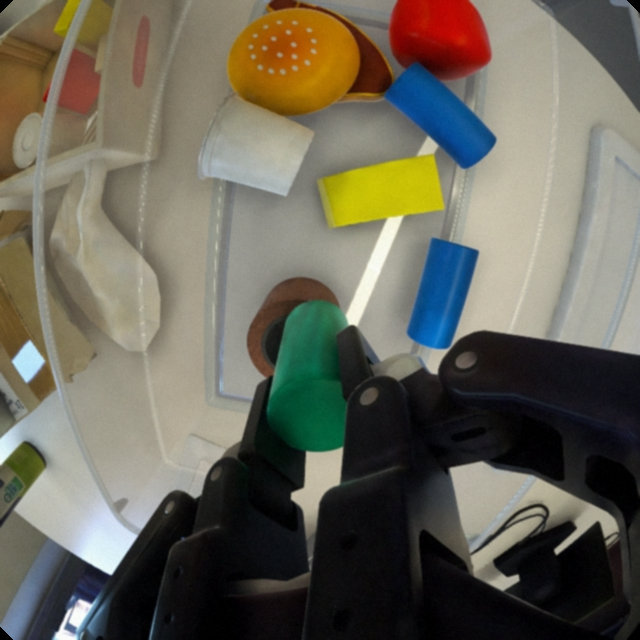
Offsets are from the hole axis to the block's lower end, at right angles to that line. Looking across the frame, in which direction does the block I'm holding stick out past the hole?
To the right.
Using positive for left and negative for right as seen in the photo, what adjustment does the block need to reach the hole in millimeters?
+8.8 mm
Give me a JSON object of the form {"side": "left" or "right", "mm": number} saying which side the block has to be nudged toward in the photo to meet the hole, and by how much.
{"side": "left", "mm": 8.8}
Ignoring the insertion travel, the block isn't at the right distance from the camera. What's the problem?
It's too close to the camera.
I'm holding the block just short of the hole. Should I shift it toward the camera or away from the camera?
I should shift it away from the camera.
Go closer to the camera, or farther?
Farther.
